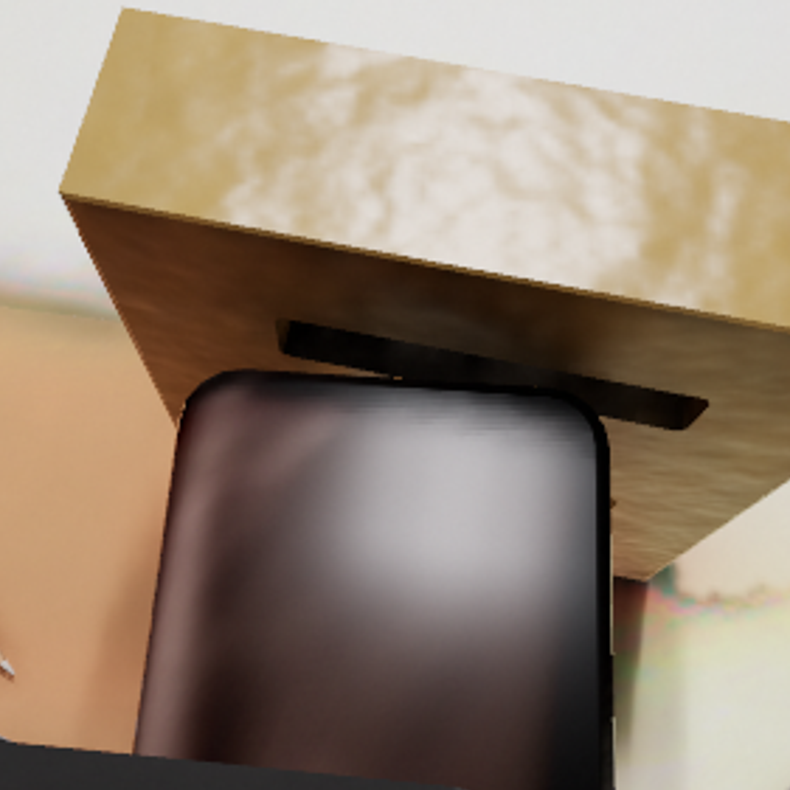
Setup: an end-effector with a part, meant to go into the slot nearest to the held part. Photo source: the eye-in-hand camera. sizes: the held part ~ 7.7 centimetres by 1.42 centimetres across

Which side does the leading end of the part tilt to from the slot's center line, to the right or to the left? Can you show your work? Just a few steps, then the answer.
Leading end at (395, 388)
50 mm back along its center line: (378, 661)
If it were straight, that would be at (339, 656)
The difference has a component of 39.4 px to the right
At about 5.89 px/mm, that's 39.4 / 5.89 = 6.7 mm
Its tail end leans asin(6.7 / 50) = 8° that way, so its leading end points to the left
Answer: Left
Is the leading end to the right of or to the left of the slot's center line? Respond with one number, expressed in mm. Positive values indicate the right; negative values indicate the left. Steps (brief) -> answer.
Leading end at (395, 388), slot at (484, 376)
Gap along the axis ≈ 6.7 mm
Pushed straight in, it lands at (401, 356)
Its miss has a component of 85.1 px to the left
Scale that way ≈ 5.31 px/mm
Offset = 85.1 / 5.31 = 16.0 mm
Answer: -16.0
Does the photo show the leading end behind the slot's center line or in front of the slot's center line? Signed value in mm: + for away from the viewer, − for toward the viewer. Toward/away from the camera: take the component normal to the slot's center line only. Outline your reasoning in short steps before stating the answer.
Leading end at (395, 388), slot at (484, 376)
Gap along the axis ≈ 6.7 mm
Pushed straight in, it lands at (401, 356)
Its miss has a component of 4.5 px toward the viewer
Scale that way ≈ 2.05 px/mm
Offset = 4.5 / 2.05 = 2.2 mm
Answer: -2.2
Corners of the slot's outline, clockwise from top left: (273, 316), (714, 400), (683, 432), (280, 354)
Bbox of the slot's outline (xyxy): [273, 316, 714, 432]
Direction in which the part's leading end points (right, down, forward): [0.07, -0.94, 0.35]
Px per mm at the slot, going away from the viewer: 2.0
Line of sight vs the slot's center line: 67 degrees
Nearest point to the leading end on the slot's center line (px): (478, 408)
